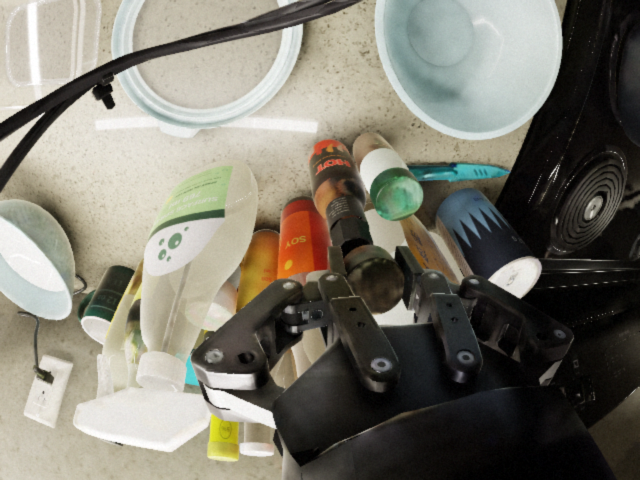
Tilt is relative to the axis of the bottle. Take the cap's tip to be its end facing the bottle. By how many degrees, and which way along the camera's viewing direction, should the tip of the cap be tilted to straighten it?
25° toward the camera
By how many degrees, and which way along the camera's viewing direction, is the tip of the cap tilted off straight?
25° away from the camera
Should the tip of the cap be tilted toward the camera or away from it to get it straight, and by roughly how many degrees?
Toward the camera, 25°
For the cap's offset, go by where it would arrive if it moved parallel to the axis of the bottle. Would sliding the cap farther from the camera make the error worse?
No
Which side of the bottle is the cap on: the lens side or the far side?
the lens side
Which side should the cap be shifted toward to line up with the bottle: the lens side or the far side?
the far side
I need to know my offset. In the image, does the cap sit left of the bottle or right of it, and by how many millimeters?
Right of it, 4.5 mm
